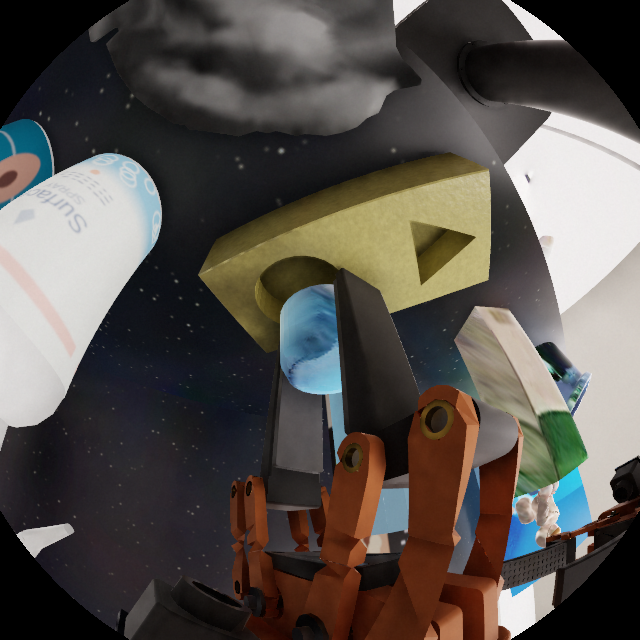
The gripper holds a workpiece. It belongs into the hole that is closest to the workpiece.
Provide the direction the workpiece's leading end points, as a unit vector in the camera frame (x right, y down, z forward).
[-0.10, -0.72, 0.68]
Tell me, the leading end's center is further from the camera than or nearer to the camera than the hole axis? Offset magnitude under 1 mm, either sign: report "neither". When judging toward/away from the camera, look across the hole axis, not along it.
Further
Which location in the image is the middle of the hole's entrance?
(301, 295)
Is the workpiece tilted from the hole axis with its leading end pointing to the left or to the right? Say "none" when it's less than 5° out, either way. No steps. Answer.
none
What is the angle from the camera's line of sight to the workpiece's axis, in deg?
46°
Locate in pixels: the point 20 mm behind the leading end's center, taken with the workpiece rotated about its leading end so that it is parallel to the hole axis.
(326, 352)
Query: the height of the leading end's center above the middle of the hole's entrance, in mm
4.0 mm
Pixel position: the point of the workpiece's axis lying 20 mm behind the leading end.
(327, 353)
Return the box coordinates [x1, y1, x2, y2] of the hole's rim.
[255, 255, 346, 327]
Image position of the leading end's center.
(322, 317)
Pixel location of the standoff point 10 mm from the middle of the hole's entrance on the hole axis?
(301, 311)
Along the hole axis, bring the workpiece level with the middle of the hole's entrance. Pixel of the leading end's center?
(322, 311)
